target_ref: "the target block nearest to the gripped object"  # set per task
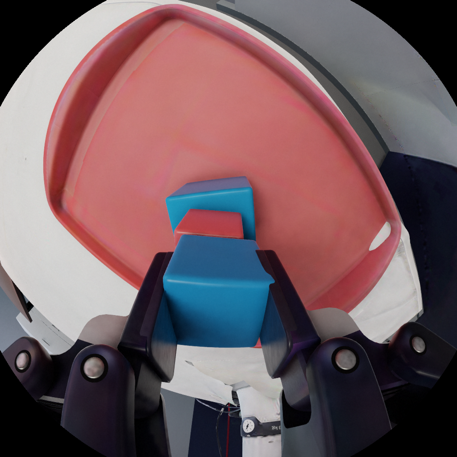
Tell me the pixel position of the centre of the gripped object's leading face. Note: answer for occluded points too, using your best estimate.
(215, 268)
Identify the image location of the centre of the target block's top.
(207, 262)
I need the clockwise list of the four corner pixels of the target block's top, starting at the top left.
(173, 229), (244, 236), (236, 289), (177, 283)
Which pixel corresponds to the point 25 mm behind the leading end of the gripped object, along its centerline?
(216, 312)
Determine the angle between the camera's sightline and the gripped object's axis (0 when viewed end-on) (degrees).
32.3 deg
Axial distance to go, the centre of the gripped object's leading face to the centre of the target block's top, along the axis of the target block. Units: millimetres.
4.5 mm
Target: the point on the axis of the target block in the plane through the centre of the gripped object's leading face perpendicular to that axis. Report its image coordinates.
(205, 268)
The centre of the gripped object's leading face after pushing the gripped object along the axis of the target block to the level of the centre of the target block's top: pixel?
(216, 262)
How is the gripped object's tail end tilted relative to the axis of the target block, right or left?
Right
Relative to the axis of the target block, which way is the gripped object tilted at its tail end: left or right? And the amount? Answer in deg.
Right, 4.8 deg
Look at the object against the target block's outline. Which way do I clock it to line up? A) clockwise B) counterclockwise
B
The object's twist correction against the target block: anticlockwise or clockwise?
The twist correction is anticlockwise.
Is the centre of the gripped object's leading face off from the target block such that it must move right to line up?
No
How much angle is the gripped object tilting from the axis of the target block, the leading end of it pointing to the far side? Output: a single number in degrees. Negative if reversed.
5.9
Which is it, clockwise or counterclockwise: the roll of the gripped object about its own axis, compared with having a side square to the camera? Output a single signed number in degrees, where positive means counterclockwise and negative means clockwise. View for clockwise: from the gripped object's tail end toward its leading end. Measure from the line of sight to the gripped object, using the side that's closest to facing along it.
-6.1
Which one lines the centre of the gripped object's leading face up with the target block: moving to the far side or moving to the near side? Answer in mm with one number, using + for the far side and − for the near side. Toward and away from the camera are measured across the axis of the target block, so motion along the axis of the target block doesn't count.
1.1
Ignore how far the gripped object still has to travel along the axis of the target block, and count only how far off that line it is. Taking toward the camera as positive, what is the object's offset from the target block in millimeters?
1.1 mm
